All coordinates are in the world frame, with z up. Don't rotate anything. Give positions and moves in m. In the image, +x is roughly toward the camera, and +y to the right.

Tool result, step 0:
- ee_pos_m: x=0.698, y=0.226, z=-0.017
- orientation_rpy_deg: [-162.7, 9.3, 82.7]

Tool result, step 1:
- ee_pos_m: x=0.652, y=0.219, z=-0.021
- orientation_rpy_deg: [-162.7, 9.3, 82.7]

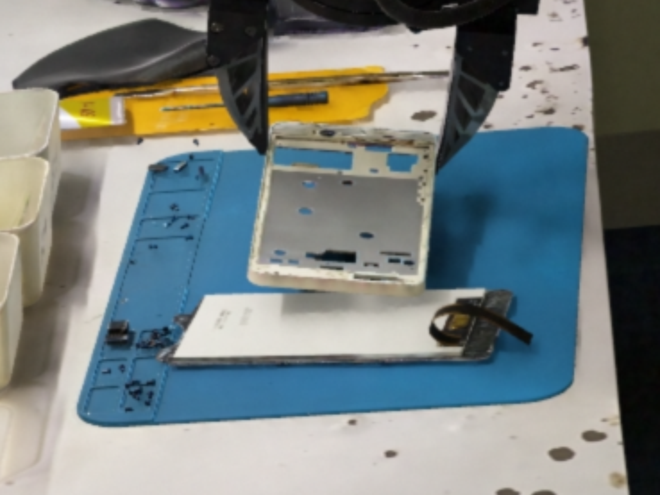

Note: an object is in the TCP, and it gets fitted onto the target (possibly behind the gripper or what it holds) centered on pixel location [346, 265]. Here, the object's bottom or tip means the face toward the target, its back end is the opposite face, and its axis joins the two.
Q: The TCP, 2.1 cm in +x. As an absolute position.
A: x=0.673, y=0.219, z=-0.021
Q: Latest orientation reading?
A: [-162.7, 9.3, 82.7]
